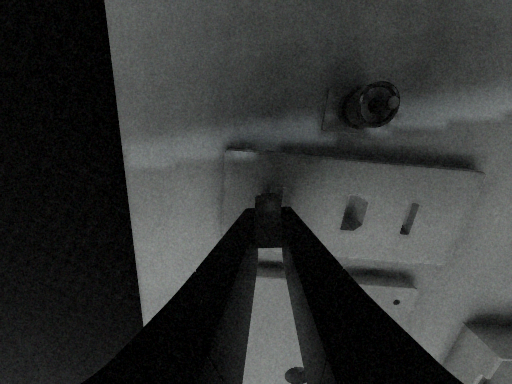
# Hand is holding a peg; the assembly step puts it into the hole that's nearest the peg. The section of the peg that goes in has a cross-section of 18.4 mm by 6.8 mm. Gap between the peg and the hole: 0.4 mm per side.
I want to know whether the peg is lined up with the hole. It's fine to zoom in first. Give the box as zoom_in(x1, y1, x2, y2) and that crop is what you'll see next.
zoom_in(210, 160, 310, 260)
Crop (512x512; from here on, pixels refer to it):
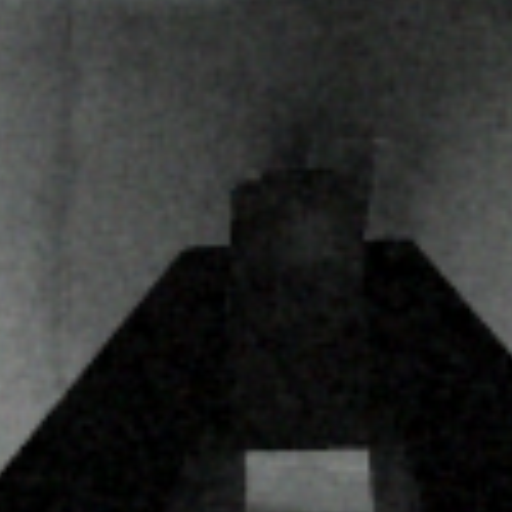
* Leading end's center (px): [303, 266]
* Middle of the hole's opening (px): [341, 239]
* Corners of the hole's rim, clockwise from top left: [312, 135], [396, 142], [368, 338], [289, 331]
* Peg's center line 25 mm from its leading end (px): [299, 381]
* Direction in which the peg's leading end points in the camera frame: [0.07, -0.21, 0.97]
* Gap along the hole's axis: 1.2 mm
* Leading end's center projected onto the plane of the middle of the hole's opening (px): [302, 261]
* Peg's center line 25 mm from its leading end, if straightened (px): [322, 413]
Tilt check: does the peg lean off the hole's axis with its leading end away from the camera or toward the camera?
Away
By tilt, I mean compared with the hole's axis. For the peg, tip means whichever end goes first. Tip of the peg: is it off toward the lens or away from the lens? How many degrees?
Away from the lens, 6.1°
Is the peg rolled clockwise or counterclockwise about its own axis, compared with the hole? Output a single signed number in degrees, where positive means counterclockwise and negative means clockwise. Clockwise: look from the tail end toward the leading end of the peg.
9.1
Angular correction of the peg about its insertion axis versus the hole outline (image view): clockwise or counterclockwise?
clockwise
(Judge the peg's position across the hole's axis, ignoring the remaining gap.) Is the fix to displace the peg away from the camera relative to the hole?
No
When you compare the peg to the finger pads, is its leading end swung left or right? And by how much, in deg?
Left, 0.1°
